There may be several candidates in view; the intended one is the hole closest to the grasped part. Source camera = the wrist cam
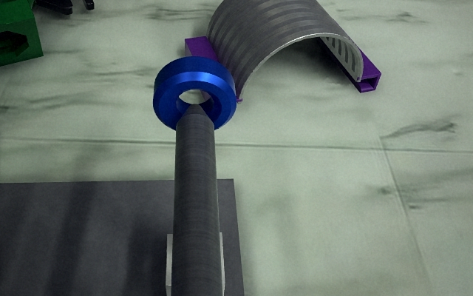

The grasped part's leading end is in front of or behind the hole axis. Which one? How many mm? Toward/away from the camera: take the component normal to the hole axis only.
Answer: 1 mm in front

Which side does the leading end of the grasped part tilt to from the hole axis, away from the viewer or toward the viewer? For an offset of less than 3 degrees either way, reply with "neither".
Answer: neither

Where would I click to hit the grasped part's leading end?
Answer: [194, 108]

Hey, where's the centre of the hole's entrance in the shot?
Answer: [195, 109]

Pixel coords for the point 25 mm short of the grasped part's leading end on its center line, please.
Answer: [195, 165]

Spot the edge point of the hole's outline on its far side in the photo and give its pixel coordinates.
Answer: [195, 126]

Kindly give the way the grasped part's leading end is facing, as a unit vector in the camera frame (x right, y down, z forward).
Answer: [-0.07, -0.73, 0.68]

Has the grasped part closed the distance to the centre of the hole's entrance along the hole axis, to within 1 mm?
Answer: yes

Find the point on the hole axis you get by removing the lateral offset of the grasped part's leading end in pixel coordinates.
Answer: [195, 109]

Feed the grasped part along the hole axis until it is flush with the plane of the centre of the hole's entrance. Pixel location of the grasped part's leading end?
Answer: [194, 107]
